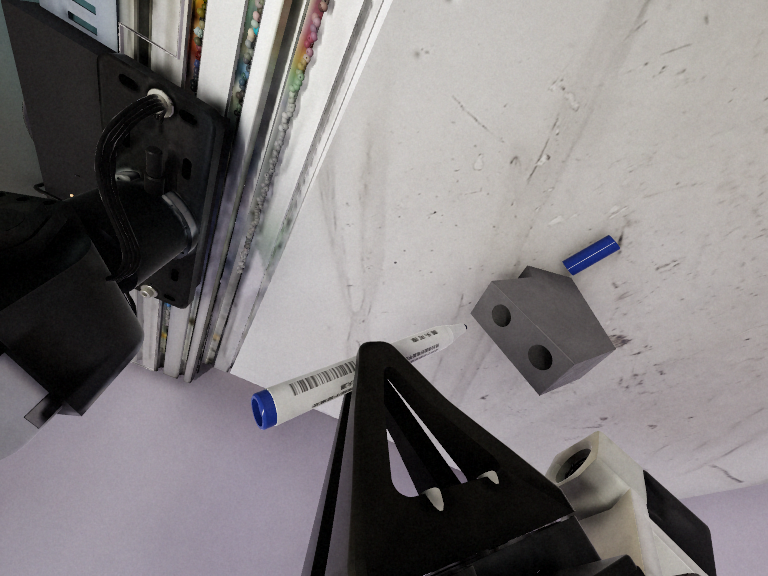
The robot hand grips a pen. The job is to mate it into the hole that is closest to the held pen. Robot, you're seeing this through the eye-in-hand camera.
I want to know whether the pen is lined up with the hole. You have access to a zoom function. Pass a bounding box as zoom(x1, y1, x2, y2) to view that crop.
zoom(390, 260, 550, 420)
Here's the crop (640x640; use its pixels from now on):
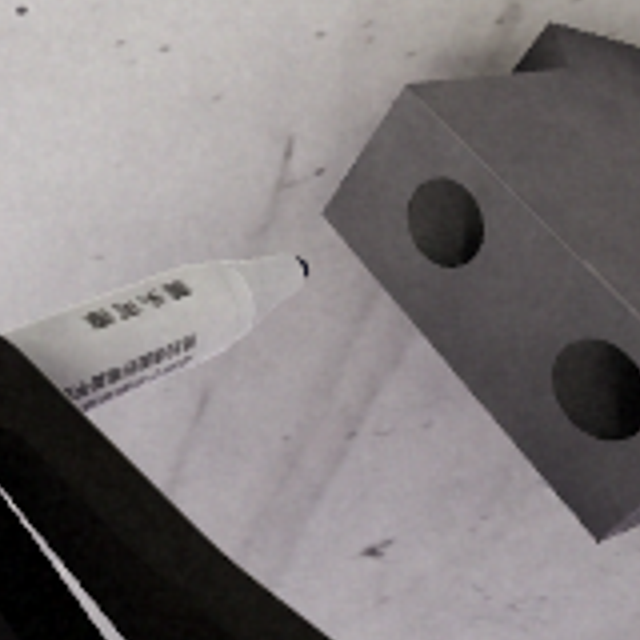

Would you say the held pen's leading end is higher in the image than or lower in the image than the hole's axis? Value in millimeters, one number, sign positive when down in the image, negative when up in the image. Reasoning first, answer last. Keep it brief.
Leading end at [306, 265], hole at [444, 222]
Gap along the axis ≈ 31.3 mm
Pushed straight in, it lands at [439, 240]
Its miss has a component of 16.7 px down in the image
Scale that way ≈ 5.98 px/mm
Offset = 16.7 / 5.98 = 2.8 mm
So: 2.8

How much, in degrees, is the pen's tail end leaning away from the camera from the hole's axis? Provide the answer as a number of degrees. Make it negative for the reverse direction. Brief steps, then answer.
If it were straight, the pen would be seen about 46° from end-on
It's seen about 35° from end-on
Its tail end leans 46 - 35 = 11° toward the camera, so its leading end points away from the camera
So: -11

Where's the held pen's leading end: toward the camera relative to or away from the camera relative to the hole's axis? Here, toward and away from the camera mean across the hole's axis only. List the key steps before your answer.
Leading end at [306, 265], hole at [444, 222]
Gap along the axis ≈ 31.3 mm
Pushed straight in, it lands at [439, 240]
Its miss has a component of 8.6 px away from the camera
Scale that way ≈ 4.83 px/mm
Offset = 8.6 / 4.83 = 1.8 mm
So: Away

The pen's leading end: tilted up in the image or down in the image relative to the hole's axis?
Up

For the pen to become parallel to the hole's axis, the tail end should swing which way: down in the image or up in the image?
Up
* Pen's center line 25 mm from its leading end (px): [210, 305]
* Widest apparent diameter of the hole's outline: 92 px
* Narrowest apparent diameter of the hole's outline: 74 px
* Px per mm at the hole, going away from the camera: 4.9
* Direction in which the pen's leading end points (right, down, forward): [0.74, -0.14, 0.66]
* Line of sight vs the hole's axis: 40°
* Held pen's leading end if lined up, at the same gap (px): [310, 246]
